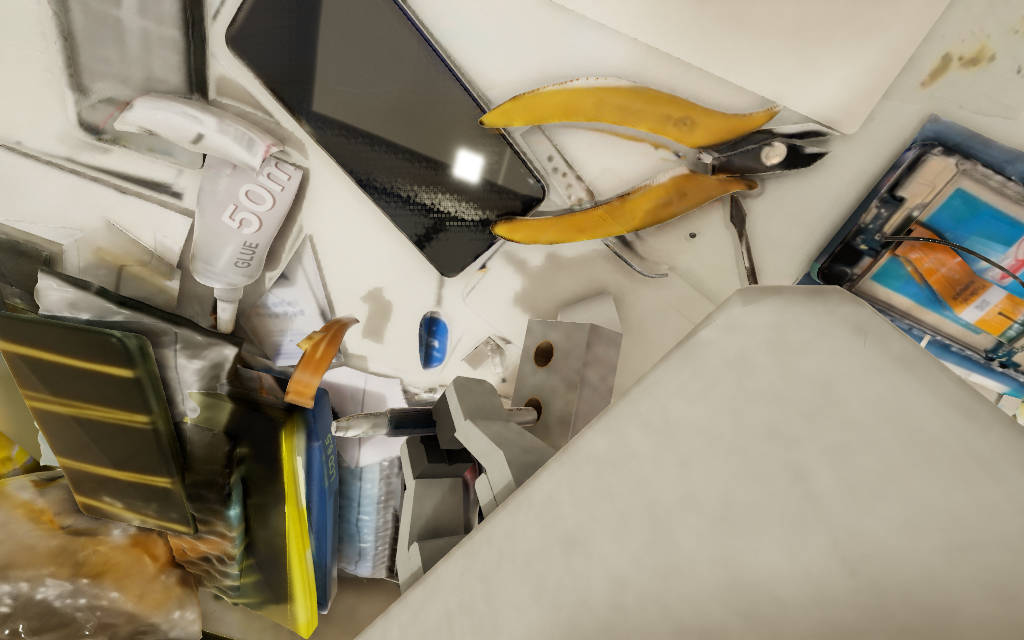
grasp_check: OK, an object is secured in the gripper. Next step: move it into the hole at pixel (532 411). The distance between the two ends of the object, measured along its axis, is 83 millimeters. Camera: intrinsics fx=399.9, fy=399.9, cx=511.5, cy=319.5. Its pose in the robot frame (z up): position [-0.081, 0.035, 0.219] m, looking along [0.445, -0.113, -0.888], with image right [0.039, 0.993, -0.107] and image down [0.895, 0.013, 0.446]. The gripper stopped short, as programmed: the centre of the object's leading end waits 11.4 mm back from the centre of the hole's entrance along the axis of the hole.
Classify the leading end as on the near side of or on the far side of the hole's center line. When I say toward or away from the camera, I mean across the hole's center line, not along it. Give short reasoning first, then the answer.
Leading end at (532, 416), hole at (532, 411)
Gap along the axis ≈ 11.4 mm
Pushed straight in, it lands at (550, 418)
Its miss has a component of 19.3 px to the near side
Scale that way ≈ 1.56 px/mm
Offset = 19.3 / 1.56 = 12.4 mm
So: Near side
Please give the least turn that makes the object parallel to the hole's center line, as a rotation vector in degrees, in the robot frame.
[6, -5, 0]
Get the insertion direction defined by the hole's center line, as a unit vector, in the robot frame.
[0.50, 0.68, -0.53]
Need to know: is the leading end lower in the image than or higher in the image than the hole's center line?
Lower
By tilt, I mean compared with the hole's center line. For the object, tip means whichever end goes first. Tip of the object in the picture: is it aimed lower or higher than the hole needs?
higher
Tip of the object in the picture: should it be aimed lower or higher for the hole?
lower
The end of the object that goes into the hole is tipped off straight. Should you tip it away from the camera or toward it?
toward
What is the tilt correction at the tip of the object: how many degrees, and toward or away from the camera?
5° toward the camera
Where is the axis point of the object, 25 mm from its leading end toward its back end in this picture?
(488, 418)
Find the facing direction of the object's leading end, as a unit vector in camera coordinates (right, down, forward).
[0.70, 0.13, 0.70]
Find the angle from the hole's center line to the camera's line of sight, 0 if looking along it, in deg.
47
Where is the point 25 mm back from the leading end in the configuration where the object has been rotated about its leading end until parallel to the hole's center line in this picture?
(485, 411)
